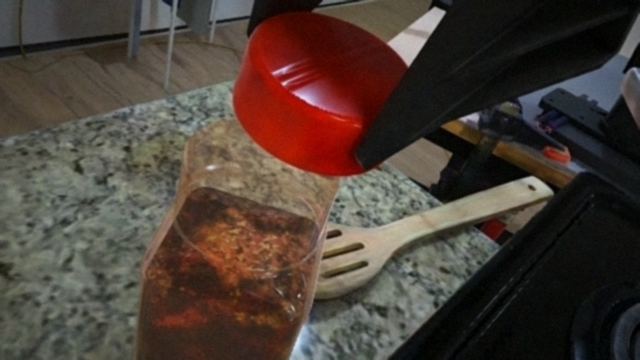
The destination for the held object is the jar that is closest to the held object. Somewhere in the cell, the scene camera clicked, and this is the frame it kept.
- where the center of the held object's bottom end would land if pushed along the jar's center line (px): [307, 140]
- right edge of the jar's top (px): [341, 185]
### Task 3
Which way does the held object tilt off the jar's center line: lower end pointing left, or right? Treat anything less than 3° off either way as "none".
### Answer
left
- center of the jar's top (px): [264, 162]
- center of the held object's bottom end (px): [315, 113]
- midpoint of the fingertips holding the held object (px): [305, 101]
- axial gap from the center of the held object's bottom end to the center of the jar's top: 11.3 mm
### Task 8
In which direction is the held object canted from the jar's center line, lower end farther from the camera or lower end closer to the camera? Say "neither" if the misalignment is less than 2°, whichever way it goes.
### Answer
farther
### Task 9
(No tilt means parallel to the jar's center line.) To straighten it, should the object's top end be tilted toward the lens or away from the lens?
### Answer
Away from the lens, 7.5 degrees.
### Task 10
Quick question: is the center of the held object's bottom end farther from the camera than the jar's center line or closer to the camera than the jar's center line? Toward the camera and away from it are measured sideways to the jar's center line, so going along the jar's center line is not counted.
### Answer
farther
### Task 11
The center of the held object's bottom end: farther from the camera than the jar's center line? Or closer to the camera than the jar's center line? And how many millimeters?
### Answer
farther, 19.5 mm
